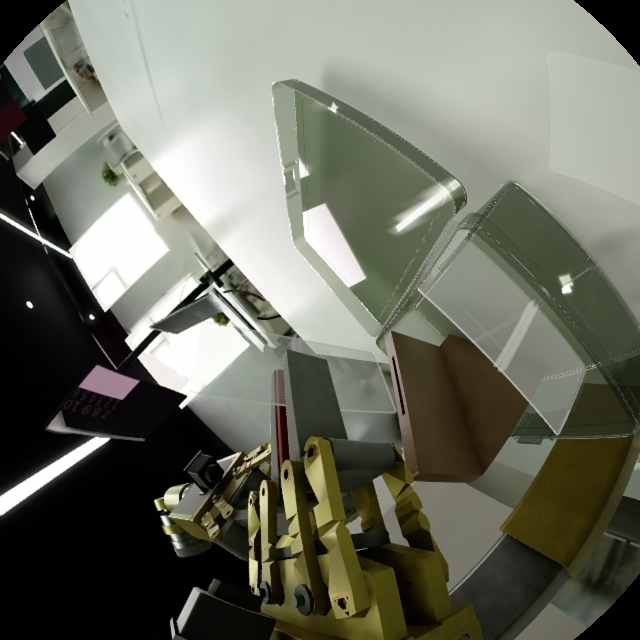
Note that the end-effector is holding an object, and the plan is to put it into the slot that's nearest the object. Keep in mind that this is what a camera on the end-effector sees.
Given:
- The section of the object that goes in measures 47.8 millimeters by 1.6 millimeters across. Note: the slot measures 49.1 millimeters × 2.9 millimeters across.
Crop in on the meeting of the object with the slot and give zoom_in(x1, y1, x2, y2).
zoom_in(110, 130, 480, 500)
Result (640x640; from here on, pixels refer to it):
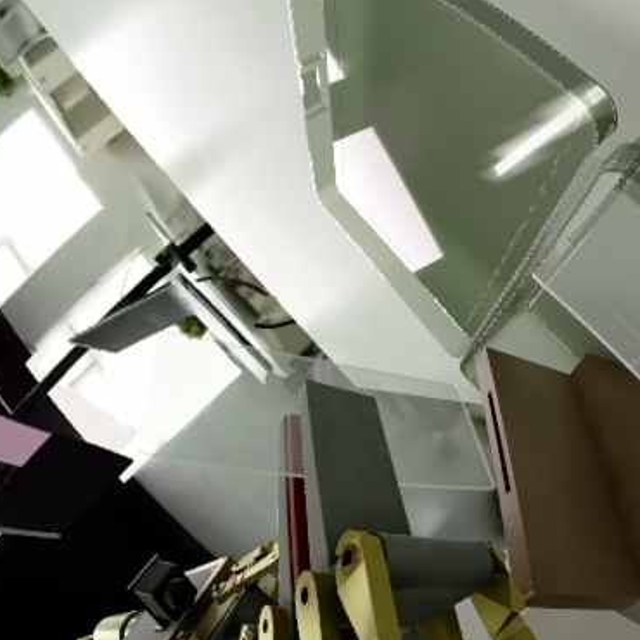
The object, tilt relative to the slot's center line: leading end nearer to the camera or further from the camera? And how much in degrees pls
12 degrees further
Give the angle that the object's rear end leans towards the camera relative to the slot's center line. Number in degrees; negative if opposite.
+12
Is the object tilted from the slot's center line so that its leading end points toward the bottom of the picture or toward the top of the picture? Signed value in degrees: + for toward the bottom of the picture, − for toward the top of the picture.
-7
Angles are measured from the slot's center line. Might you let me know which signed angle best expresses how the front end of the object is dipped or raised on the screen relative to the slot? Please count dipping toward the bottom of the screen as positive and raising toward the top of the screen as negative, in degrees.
-7°
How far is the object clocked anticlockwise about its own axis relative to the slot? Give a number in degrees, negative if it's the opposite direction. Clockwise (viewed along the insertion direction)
-1
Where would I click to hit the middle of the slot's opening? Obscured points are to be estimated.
[498, 437]
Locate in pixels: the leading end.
[474, 433]
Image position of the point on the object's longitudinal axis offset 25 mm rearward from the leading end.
[414, 426]
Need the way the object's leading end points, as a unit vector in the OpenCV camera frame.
[0.91, 0.20, 0.36]
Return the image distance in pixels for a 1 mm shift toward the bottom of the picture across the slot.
2.8
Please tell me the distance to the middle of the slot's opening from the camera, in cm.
18.0 cm
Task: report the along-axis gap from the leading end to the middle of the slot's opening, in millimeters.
9
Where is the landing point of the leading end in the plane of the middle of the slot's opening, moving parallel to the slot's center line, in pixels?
[495, 438]
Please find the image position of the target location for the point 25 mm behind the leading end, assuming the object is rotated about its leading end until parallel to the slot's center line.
[410, 416]
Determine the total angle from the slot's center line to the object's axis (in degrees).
13
